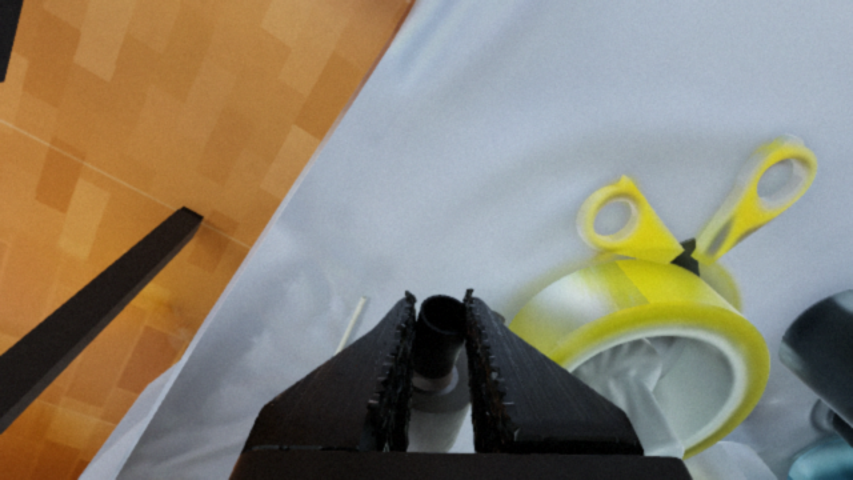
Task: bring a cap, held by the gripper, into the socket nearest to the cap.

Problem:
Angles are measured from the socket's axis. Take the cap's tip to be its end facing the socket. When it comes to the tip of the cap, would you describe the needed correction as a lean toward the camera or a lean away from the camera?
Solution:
Toward
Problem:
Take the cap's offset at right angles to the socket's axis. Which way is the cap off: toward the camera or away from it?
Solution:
Away from the camera, 1.7 mm.
